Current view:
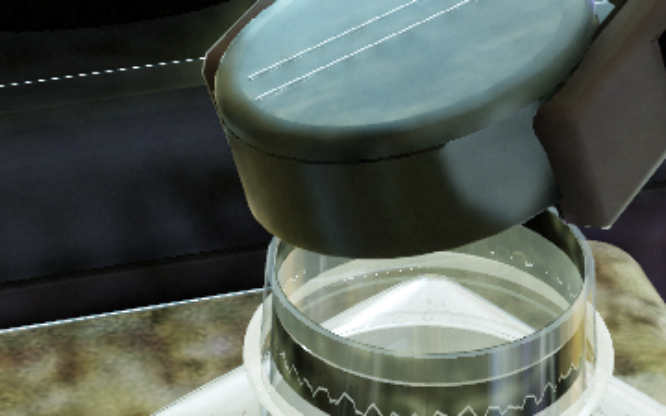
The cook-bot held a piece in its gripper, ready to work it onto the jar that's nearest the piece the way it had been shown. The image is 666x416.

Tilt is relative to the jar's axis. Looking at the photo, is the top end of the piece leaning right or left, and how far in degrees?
Left, 14°

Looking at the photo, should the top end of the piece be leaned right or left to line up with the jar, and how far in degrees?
Right, 14°

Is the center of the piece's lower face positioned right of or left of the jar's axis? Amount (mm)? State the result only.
Left, 0.2 mm
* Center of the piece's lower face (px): (431, 150)
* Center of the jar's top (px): (429, 261)
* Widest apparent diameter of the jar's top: 331 px
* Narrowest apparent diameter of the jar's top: 186 px
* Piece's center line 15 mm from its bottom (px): (406, 61)
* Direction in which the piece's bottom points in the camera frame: [0.26, 0.81, 0.52]
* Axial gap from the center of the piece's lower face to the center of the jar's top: 19.2 mm
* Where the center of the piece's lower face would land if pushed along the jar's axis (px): (428, 260)
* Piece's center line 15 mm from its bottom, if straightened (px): (433, 59)
